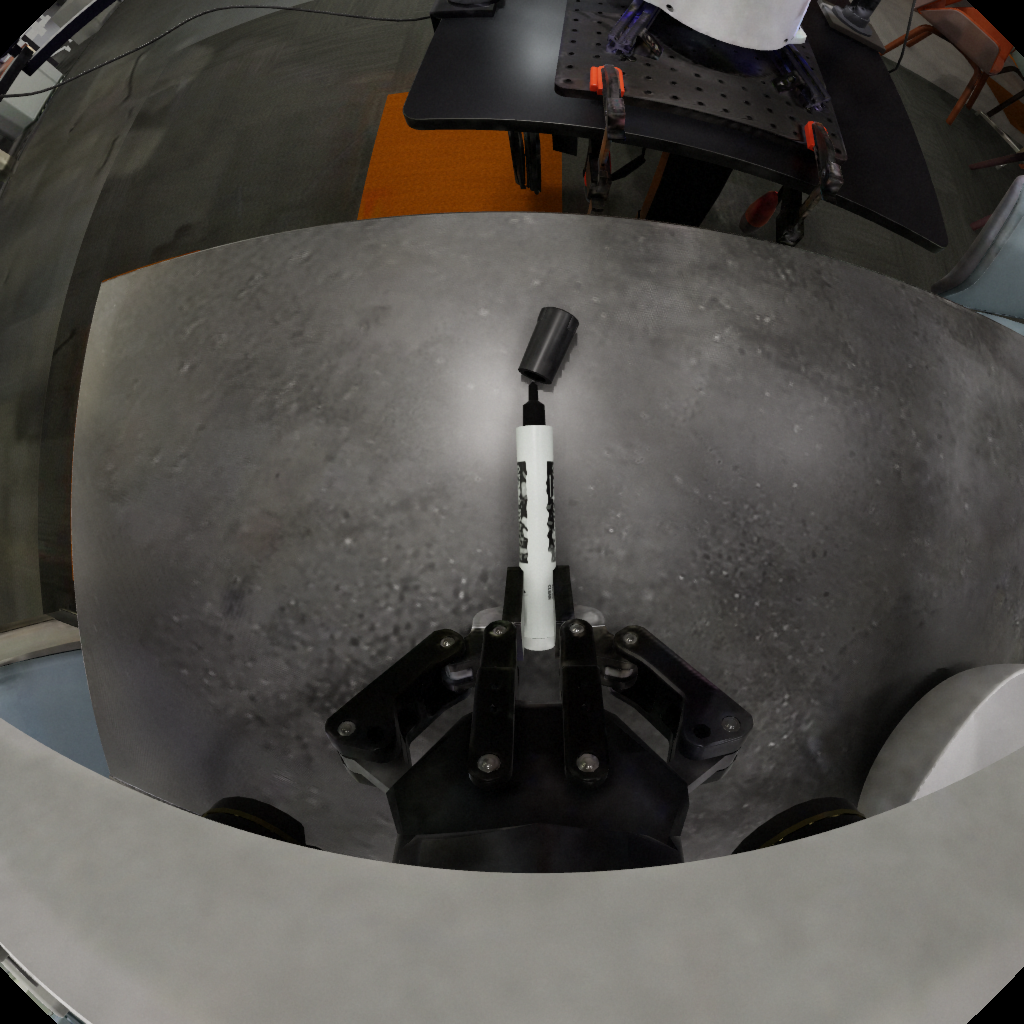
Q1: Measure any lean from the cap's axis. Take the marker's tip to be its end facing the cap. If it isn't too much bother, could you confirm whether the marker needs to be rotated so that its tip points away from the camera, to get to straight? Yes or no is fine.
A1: No

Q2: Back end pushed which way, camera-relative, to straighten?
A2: Away from the camera.

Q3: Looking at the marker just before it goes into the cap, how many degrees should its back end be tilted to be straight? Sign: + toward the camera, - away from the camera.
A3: -3°

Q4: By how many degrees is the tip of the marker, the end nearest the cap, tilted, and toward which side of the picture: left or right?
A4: 24° to the left
